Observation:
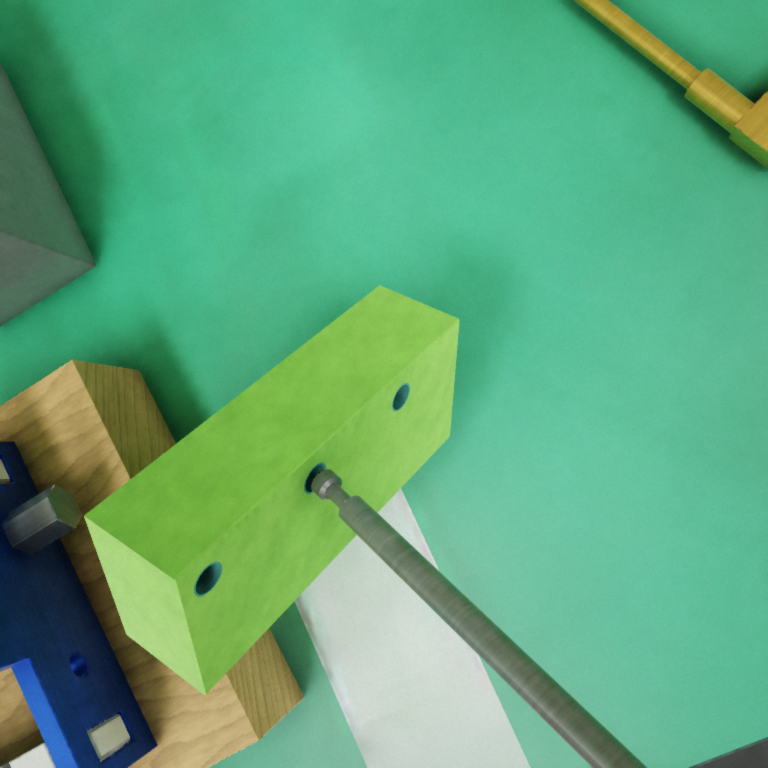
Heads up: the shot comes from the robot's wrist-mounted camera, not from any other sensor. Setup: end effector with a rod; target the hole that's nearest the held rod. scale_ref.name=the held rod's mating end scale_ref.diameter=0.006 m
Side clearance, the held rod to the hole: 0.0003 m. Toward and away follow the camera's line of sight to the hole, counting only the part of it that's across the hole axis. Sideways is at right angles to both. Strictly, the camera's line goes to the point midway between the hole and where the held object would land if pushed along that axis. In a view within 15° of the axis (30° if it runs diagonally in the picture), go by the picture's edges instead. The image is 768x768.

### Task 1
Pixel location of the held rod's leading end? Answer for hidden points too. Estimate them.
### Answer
[320, 478]

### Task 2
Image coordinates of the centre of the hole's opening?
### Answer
[315, 478]

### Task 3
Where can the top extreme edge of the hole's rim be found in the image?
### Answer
[322, 464]

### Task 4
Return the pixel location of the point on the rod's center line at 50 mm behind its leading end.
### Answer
[488, 640]

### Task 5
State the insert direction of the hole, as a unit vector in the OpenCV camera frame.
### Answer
[-0.81, -0.39, 0.44]

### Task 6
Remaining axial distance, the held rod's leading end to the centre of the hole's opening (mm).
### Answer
2.0 mm

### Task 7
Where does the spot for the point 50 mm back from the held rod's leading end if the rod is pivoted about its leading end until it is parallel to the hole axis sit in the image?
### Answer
[529, 597]

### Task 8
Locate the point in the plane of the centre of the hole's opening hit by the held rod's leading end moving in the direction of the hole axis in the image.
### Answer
[313, 474]

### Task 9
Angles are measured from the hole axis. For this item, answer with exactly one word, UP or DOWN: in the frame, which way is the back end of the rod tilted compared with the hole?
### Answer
DOWN

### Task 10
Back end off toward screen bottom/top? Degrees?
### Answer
Toward screen bottom, 12°

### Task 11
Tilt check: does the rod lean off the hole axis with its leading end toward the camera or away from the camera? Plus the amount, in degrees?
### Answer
Away, 8°

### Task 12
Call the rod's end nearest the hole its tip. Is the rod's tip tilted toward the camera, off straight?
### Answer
No.

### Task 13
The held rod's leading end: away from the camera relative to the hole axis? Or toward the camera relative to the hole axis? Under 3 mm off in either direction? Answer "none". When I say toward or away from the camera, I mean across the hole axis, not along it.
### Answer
none

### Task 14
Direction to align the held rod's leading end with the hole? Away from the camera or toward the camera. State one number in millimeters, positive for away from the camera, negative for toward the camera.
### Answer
+1.7
